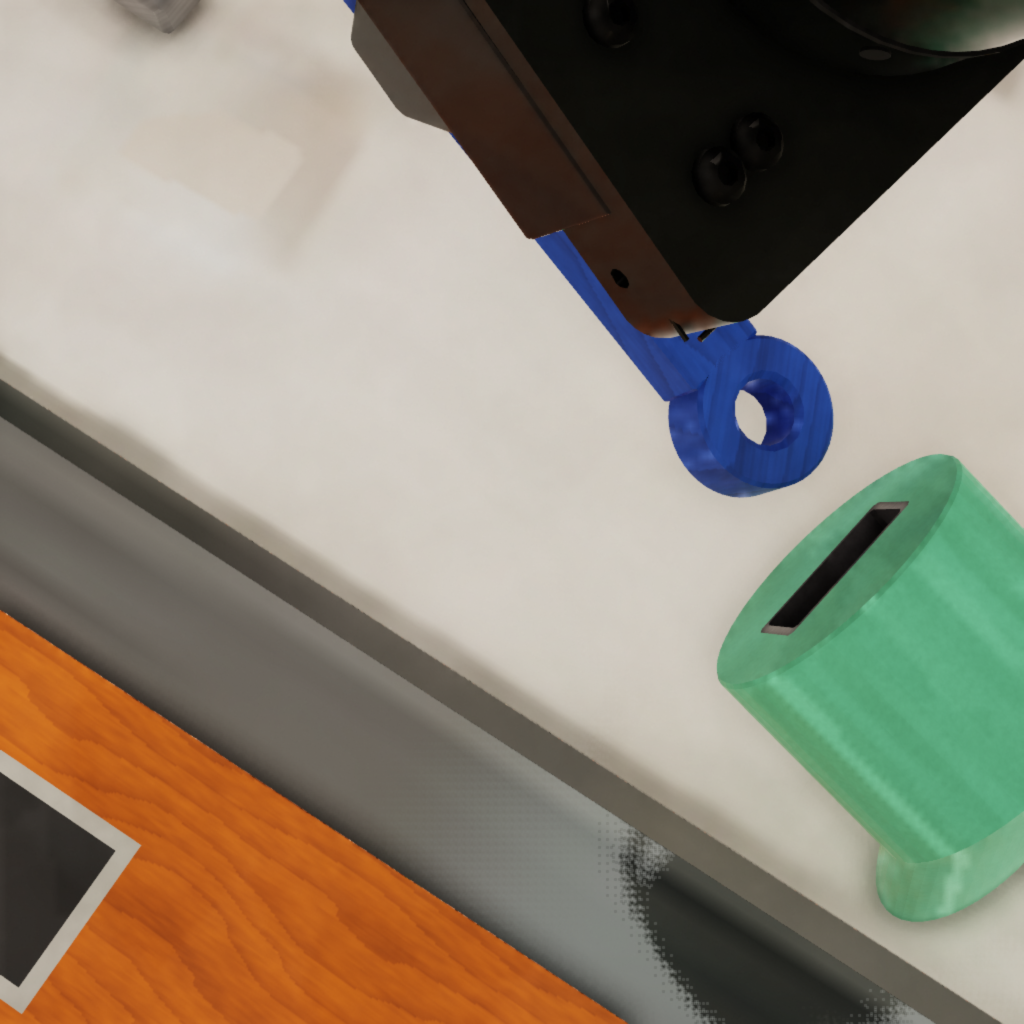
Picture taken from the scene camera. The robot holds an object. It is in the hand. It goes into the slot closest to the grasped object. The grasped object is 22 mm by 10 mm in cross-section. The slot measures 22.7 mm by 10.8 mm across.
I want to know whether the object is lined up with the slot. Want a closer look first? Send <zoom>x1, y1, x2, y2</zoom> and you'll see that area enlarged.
<zoom>604, 340, 1024, 760</zoom>
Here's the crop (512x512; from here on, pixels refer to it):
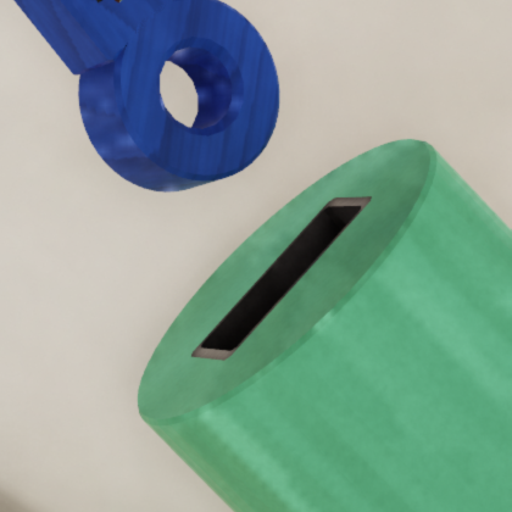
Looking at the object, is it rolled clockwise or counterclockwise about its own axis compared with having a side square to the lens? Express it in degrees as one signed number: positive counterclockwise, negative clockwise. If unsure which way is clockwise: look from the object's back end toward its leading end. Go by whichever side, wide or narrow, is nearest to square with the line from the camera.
29
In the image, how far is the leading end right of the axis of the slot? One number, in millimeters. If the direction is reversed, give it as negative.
5.3
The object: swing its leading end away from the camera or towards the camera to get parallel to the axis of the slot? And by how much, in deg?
1° away
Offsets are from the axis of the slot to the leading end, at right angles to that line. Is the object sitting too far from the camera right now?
Yes
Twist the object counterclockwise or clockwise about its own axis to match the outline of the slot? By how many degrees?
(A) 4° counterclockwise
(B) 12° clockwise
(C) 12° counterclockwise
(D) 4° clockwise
B
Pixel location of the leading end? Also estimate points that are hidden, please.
(236, 165)
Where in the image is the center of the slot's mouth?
(280, 277)
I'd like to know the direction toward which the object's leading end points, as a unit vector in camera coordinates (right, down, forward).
[0.63, 0.76, 0.16]
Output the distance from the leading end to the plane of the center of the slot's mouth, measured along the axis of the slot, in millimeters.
9.9
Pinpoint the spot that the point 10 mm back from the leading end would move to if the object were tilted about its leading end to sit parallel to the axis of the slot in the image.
(178, 105)
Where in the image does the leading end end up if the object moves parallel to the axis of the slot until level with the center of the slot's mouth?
(292, 224)
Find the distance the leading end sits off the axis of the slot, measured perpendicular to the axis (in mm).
13.8
